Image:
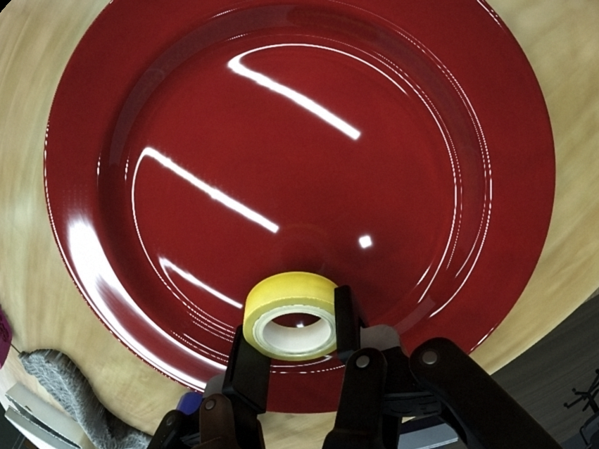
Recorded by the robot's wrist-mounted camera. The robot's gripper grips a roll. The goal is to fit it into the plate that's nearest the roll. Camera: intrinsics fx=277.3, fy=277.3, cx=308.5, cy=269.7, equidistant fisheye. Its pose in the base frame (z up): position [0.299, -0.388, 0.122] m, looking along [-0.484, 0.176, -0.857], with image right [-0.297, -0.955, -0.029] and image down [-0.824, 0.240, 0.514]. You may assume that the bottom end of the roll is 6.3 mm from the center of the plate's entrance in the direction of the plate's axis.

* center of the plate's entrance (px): (278,231)
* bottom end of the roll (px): (295,308)
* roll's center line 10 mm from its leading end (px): (296,325)
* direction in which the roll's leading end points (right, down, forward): [-0.06, -0.66, 0.75]
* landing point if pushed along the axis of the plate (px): (296,299)
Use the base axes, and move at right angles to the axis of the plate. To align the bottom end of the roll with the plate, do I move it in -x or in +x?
+x
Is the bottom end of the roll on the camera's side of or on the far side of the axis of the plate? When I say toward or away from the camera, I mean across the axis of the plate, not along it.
far side
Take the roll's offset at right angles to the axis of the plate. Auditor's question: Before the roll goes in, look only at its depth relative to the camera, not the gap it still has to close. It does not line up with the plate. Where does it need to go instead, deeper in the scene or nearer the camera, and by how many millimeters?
Nearer the camera, 33 mm
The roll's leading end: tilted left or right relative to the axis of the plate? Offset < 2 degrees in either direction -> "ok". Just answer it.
left
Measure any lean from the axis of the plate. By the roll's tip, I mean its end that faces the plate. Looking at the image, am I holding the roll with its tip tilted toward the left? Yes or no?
Yes
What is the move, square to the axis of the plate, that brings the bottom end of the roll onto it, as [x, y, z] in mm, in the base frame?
[35.2, -3.9, 0.0]
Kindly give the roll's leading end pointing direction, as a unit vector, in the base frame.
[0.19, 0.04, -0.98]
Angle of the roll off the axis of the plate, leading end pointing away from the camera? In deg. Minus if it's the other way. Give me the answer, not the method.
-9
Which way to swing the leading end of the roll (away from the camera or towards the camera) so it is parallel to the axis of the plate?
away
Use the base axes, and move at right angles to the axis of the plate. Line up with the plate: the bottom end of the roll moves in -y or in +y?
-y
